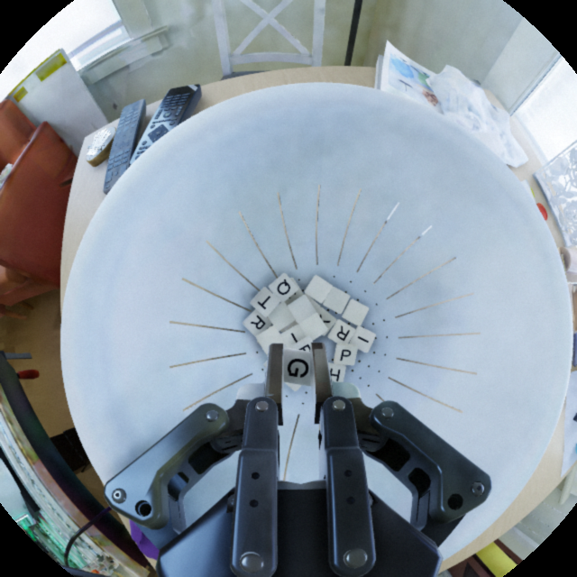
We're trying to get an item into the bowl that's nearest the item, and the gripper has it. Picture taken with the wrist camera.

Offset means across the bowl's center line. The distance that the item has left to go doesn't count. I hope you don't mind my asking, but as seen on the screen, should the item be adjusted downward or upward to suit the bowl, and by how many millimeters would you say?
Upward, 11 mm

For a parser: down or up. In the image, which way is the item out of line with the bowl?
down

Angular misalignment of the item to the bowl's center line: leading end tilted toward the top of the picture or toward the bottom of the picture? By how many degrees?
Hard to tell from this view: probably between 20 deg up and 9 deg down. A closer look or another angle would help.
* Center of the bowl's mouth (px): [340, 345]
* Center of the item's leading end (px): [297, 366]

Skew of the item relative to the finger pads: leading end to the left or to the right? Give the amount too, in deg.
Hard to tell from this view: probably between 14 deg left and 15 deg right. I'd look again from closer, or from another side.
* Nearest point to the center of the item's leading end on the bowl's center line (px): [340, 345]
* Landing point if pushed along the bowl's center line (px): [297, 366]
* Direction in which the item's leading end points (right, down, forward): [0.01, 0.13, 0.99]

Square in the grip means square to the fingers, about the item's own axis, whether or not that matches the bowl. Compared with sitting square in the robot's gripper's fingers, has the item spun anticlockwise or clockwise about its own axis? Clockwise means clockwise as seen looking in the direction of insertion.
Clockwise
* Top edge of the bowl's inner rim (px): [332, 181]

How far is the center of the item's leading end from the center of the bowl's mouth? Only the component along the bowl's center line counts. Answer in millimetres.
Hard to tell from nearly end-on: about 0 to 5 mm. A look from the side would help.
